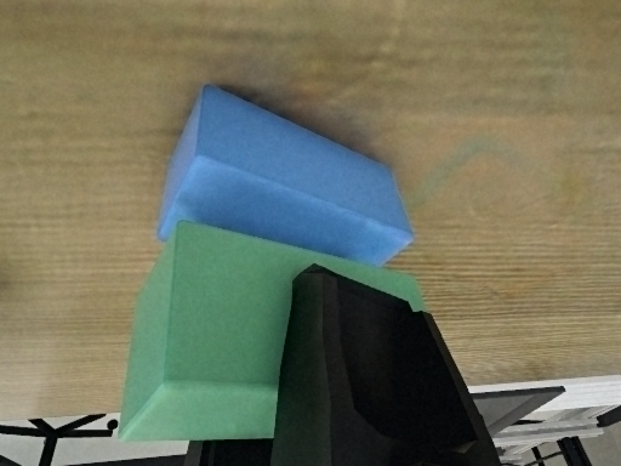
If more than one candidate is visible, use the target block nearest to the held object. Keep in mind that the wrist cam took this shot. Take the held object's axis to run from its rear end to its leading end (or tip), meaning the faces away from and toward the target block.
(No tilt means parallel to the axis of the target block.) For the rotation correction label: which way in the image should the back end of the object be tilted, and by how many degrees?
Left, 2°
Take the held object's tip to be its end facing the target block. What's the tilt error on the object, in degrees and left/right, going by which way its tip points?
2° left
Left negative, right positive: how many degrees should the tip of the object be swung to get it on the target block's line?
2°
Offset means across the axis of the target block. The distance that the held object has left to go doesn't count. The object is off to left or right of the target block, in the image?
Left
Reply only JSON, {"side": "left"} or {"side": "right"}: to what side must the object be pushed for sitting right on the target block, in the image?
{"side": "right"}
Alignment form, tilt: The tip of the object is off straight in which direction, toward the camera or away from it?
The tip is off straight by 3° toward the camera.
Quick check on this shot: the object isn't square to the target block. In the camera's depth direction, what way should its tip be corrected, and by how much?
Away from the camera, 3°
